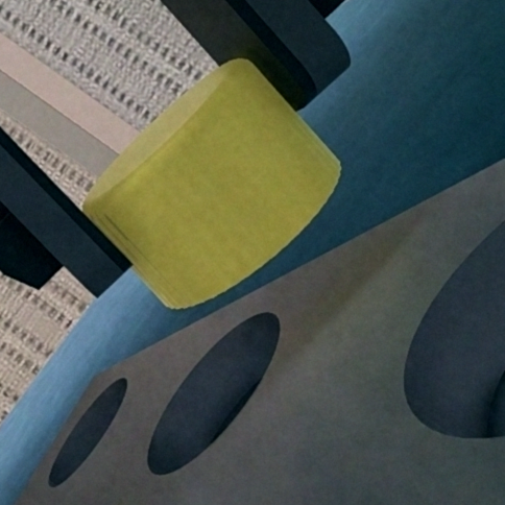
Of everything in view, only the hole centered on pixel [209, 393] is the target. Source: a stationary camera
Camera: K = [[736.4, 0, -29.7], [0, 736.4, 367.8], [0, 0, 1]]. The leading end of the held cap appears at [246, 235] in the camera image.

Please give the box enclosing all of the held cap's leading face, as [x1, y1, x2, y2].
[164, 158, 342, 310]
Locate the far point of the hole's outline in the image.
[191, 370]
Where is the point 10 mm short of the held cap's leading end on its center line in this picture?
[200, 185]
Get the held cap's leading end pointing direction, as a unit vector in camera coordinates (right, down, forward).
[0.71, 0.68, 0.17]
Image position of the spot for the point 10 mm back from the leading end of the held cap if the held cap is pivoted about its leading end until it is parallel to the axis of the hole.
[190, 195]
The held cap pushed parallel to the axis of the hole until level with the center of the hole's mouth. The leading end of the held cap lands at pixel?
[313, 283]
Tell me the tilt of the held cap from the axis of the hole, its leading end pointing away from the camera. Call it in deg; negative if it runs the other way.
5
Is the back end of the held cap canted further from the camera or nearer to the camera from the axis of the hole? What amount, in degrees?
5° nearer
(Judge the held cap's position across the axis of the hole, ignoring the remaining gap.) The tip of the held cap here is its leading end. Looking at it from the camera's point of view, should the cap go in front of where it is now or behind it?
behind
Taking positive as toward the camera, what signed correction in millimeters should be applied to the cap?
-5.2 mm
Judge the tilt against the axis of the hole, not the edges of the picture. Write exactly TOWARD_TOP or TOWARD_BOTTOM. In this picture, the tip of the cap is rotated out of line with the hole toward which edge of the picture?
TOWARD_BOTTOM
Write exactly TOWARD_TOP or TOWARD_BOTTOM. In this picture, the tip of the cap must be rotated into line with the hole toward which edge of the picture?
TOWARD_TOP
